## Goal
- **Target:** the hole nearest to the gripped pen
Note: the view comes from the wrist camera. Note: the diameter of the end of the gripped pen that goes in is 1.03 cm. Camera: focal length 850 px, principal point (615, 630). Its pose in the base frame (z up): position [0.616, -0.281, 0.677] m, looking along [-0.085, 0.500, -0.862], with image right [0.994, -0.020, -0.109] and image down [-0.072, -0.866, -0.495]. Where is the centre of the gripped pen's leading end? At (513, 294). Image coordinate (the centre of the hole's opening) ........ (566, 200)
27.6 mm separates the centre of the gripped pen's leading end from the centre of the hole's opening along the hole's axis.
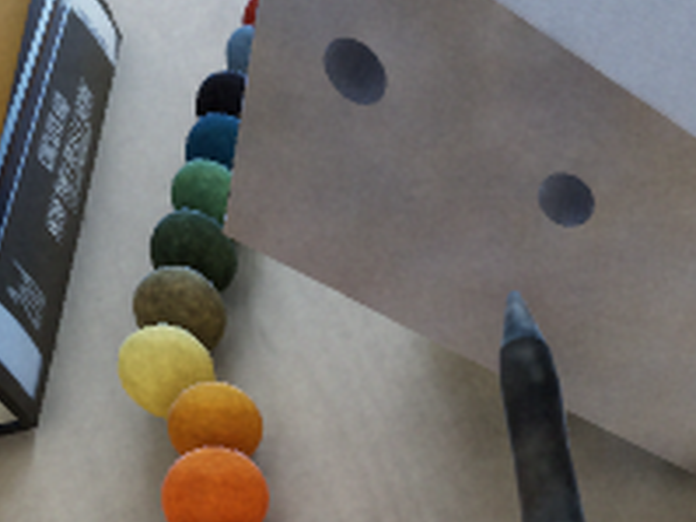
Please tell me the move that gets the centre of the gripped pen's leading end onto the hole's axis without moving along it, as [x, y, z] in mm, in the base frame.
[4.3, -0.8, -0.4]

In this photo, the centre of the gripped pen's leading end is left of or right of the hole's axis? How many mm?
left, 4.1 mm

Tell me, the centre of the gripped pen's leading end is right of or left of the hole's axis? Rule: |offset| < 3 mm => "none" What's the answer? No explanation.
left

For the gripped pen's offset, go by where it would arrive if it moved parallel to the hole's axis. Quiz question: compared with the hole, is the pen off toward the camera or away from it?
Away from it

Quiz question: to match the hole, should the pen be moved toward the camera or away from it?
Toward it

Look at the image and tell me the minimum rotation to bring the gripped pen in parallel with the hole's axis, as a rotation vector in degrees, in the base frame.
[-11, 2, -19]

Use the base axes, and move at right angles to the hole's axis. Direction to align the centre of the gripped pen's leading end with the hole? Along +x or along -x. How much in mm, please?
+x, 4.3 mm

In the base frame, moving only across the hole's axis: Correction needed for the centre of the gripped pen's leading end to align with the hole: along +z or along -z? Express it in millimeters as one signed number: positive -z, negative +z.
0.4

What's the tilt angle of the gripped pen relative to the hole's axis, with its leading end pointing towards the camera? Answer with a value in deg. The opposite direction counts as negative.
2

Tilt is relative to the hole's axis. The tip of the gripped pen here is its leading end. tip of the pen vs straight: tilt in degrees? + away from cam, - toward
-2°

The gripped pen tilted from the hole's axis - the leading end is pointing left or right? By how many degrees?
left, 22 degrees
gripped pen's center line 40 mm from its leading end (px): (550, 488)
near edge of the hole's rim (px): (574, 175)
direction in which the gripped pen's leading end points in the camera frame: [-0.19, -0.92, 0.34]
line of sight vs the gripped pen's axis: 48 degrees
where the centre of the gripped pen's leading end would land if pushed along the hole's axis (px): (544, 198)
